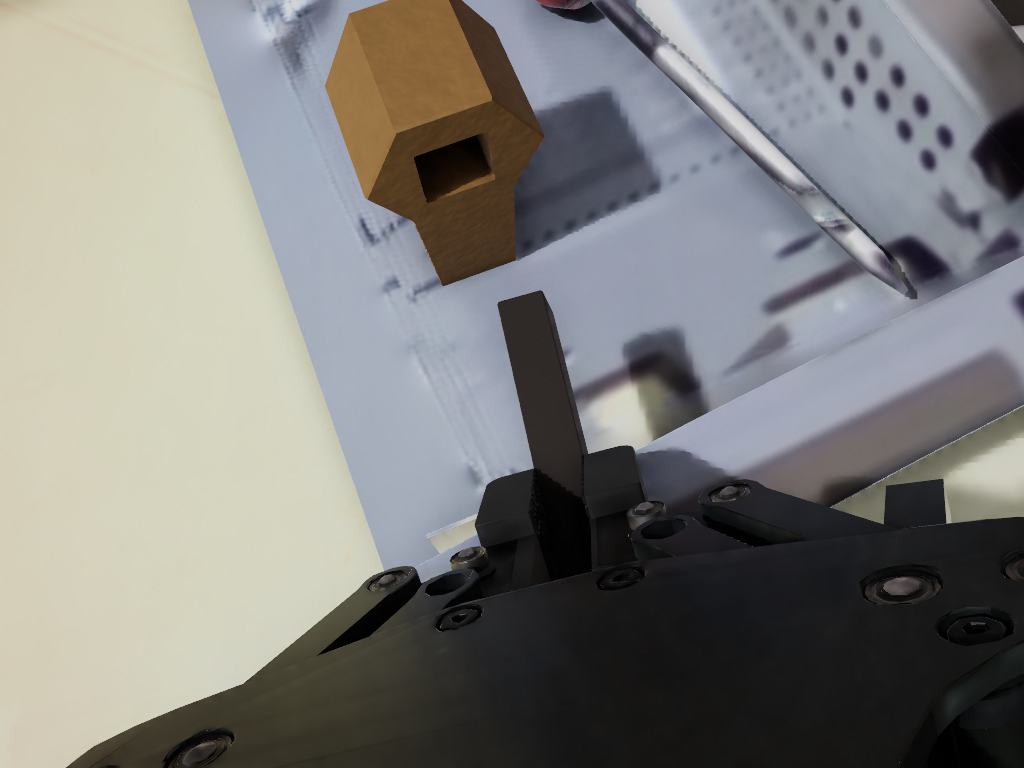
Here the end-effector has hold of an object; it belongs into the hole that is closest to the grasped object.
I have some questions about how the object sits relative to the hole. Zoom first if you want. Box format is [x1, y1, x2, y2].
[300, 70, 830, 600]
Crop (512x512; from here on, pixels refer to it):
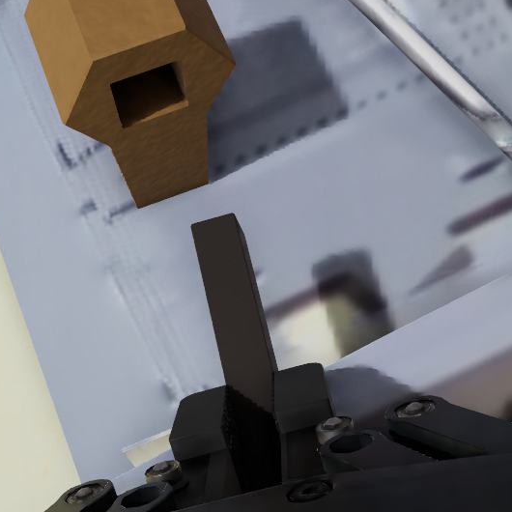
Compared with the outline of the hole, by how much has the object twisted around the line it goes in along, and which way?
Anticlockwise, 10°.
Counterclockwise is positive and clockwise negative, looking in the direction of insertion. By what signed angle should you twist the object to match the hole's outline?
-10°
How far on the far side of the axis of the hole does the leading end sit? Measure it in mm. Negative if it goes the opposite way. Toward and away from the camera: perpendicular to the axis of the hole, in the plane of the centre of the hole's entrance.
2.5
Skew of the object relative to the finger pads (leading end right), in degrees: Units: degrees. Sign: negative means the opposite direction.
1
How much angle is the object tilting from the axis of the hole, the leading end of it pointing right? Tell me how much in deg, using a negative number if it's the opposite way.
9
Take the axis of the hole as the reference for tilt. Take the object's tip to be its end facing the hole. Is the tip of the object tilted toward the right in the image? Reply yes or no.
yes
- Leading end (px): (217, 228)
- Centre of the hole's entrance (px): (150, 95)
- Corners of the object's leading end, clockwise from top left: (189, 223), (233, 211), (244, 232), (202, 244)
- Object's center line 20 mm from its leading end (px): (241, 335)
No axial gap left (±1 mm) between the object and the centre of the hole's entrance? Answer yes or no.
No
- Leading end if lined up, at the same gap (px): (204, 226)
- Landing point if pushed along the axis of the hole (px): (163, 98)
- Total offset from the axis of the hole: 3.2 mm
